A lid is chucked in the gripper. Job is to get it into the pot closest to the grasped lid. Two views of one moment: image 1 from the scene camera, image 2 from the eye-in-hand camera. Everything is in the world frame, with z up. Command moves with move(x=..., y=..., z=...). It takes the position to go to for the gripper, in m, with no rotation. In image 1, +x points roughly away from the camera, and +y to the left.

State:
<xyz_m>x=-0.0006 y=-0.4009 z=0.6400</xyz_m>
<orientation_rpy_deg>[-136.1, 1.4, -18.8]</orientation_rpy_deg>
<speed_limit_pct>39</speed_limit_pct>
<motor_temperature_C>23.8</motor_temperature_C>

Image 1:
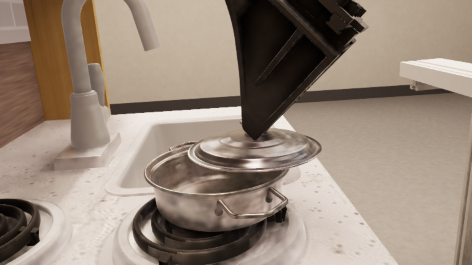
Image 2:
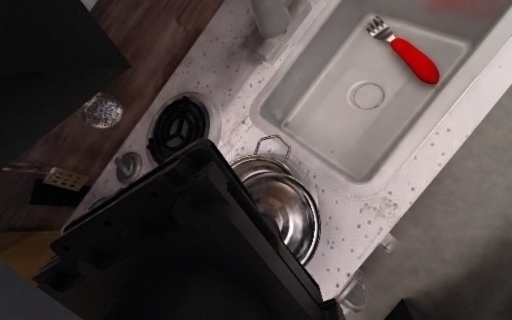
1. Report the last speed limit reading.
39%
